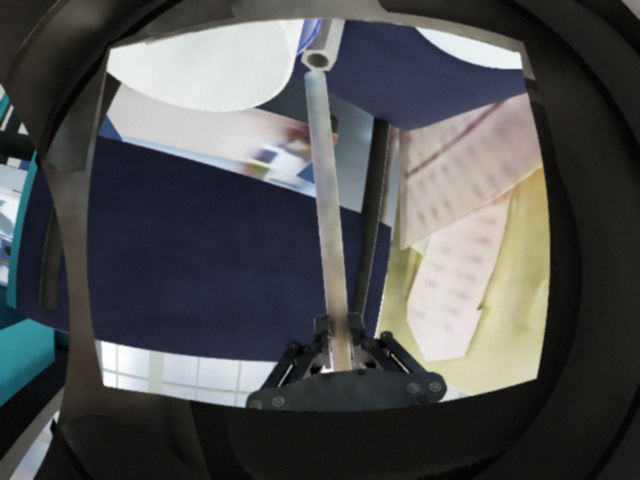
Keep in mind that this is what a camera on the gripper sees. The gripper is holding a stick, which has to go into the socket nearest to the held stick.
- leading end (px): (314,74)
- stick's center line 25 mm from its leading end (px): (318,109)
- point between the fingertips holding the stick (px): (337,318)
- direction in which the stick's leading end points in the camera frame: [-0.09, -0.99, -0.11]
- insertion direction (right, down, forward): [0.18, -0.98, 0.12]
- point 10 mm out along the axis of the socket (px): (315,71)
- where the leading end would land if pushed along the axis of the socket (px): (318,61)
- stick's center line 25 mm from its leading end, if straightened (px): (306,105)
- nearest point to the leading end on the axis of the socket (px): (314,74)

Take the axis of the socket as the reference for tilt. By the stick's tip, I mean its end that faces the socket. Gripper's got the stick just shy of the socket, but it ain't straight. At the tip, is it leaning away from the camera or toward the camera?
Toward

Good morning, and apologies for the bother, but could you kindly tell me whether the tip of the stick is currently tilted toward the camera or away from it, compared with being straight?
Toward
